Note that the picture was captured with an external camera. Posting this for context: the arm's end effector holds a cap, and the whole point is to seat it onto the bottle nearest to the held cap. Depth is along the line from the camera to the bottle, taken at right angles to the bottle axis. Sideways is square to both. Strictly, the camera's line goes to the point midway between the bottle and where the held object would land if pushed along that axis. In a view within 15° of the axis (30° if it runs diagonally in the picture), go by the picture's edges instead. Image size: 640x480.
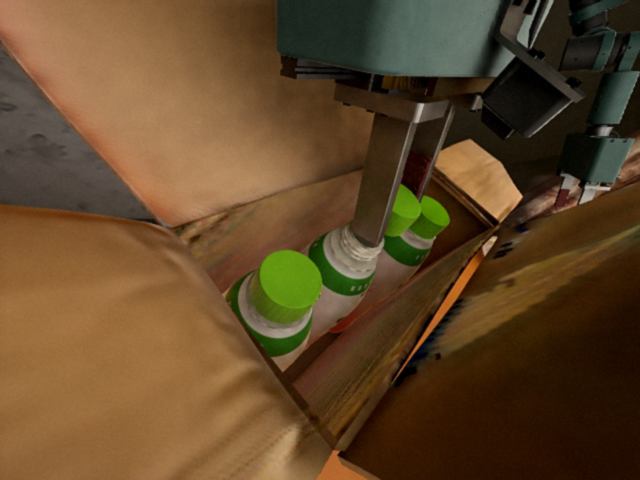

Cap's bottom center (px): (383, 215)
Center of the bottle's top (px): (366, 233)
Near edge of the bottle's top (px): (357, 244)
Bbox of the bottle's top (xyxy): [348, 217, 384, 250]
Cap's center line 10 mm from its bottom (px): (392, 204)
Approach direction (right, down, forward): [-0.39, 0.57, 0.72]
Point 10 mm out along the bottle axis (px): (375, 223)
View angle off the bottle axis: 50.8 deg
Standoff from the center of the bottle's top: 10 mm
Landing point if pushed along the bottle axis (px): (374, 225)
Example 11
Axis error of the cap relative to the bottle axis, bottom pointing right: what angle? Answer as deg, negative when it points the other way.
-0.1
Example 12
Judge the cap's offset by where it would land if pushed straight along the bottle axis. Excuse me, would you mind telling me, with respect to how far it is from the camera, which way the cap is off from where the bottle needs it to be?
Too far from the camera
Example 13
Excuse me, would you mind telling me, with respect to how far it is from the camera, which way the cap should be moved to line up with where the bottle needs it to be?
Nearer the camera
